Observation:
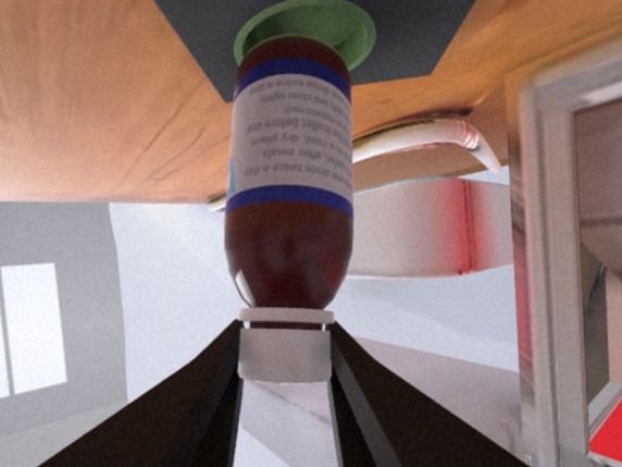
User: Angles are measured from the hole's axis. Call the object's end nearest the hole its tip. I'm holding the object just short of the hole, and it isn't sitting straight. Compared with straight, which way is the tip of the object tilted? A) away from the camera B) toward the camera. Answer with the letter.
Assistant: A
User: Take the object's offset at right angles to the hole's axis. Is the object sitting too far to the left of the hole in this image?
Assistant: Yes
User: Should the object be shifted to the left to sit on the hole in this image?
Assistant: No
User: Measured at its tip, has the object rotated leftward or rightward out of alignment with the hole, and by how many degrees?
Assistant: Rightward, 4.8°
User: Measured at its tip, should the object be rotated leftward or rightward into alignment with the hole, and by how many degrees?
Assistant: Leftward, 4.8°
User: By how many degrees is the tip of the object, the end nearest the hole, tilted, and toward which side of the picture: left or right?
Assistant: 4.8° to the right
